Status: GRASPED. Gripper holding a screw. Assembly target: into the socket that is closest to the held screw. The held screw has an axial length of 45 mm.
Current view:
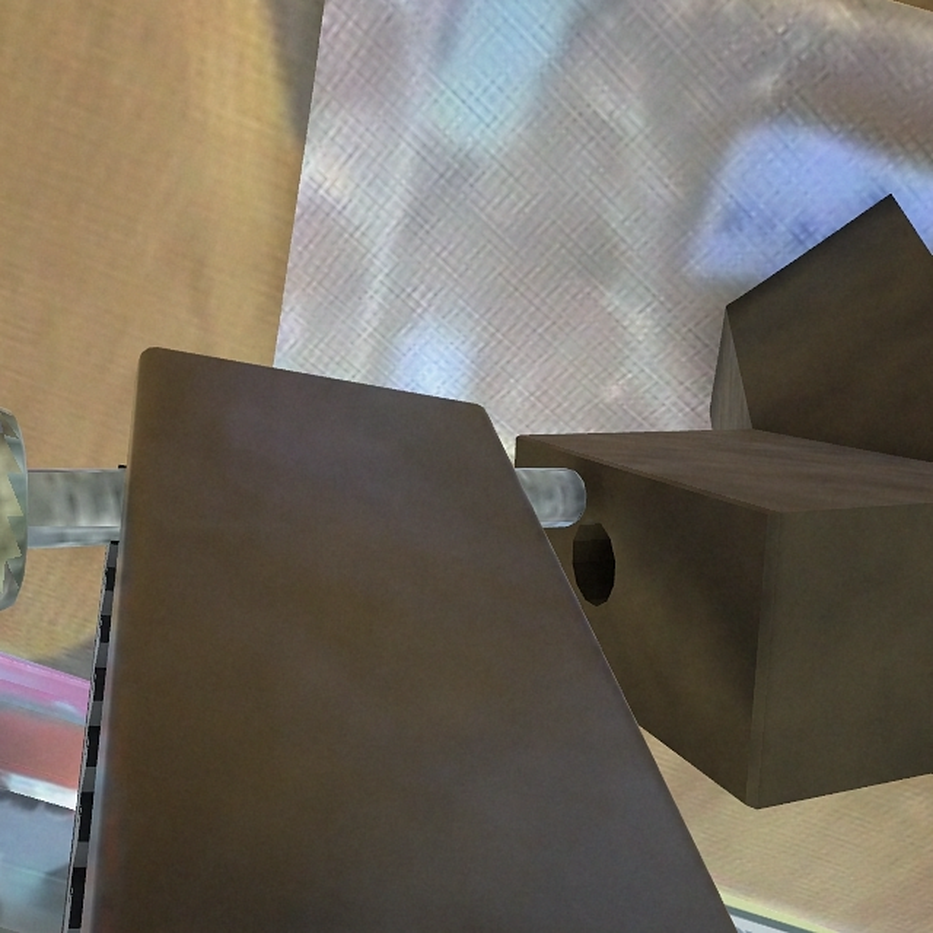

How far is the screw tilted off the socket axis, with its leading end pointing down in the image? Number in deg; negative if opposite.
1
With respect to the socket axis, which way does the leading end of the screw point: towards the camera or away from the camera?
Away
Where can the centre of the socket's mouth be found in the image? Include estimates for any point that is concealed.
(592, 562)
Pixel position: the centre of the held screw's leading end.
(571, 497)
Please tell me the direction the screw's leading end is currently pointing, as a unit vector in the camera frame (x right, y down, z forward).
[0.85, 0.00, 0.53]
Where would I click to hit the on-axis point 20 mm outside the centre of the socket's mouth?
(358, 581)
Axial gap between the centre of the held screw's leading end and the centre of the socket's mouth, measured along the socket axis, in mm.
1.8 mm
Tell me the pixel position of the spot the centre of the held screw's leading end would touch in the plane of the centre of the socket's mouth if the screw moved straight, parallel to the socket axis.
(590, 495)
